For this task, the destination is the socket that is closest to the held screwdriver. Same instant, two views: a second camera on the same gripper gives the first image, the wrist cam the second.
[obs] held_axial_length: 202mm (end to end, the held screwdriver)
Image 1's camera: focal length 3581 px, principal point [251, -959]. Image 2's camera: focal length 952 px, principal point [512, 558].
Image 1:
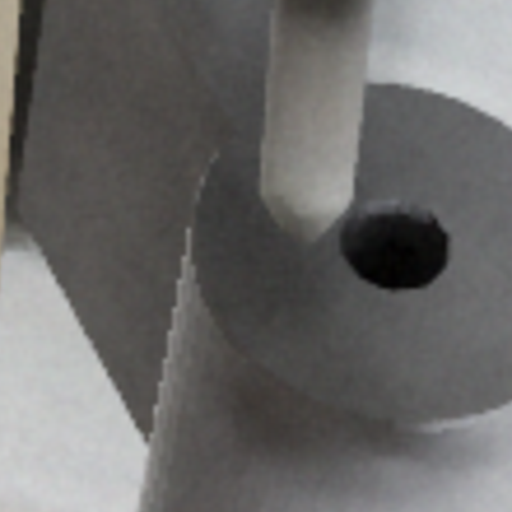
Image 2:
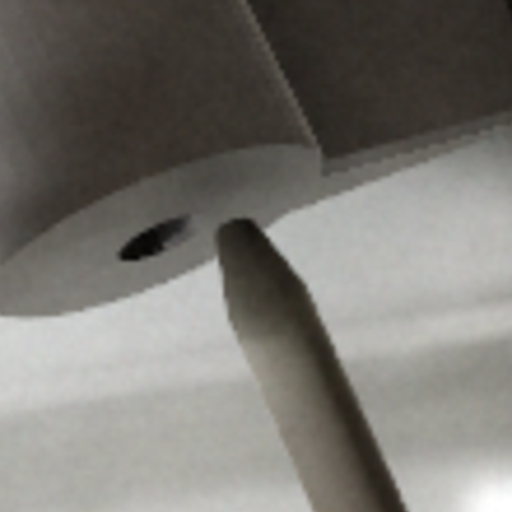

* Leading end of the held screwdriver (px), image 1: [302, 221]
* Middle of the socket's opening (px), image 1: [395, 244]
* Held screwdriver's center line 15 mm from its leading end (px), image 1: [313, 126]
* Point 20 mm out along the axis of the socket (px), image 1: [440, 49]
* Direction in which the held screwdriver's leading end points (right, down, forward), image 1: [-0.04, 0.66, 0.75]
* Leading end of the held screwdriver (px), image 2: [235, 230]
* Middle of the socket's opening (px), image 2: [163, 237]
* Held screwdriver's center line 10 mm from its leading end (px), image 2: [287, 349]
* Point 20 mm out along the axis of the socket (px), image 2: [287, 468]
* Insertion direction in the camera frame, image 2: [-0.44, -0.88, -0.17]
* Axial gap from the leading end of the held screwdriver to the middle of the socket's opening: 2.9 mm
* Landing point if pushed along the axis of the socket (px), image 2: [216, 194]
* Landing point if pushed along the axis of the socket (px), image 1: [296, 248]

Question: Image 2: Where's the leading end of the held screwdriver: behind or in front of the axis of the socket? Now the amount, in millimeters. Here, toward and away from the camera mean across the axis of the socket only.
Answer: 4.7 mm in front

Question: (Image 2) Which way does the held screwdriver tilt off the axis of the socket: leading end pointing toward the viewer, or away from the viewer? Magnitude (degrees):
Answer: 15° away

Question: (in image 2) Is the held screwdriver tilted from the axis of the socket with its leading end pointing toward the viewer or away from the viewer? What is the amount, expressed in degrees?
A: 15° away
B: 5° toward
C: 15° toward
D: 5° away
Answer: A

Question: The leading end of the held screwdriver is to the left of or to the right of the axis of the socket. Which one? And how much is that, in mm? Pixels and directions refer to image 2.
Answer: 5.0 mm right

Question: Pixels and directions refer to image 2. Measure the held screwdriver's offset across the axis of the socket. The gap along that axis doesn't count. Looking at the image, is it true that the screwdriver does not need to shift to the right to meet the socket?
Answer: Yes

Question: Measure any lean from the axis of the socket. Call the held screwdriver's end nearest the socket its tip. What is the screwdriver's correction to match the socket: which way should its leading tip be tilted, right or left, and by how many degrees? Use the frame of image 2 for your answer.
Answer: Left, 4 degrees

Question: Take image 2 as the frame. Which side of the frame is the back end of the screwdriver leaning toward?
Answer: Left
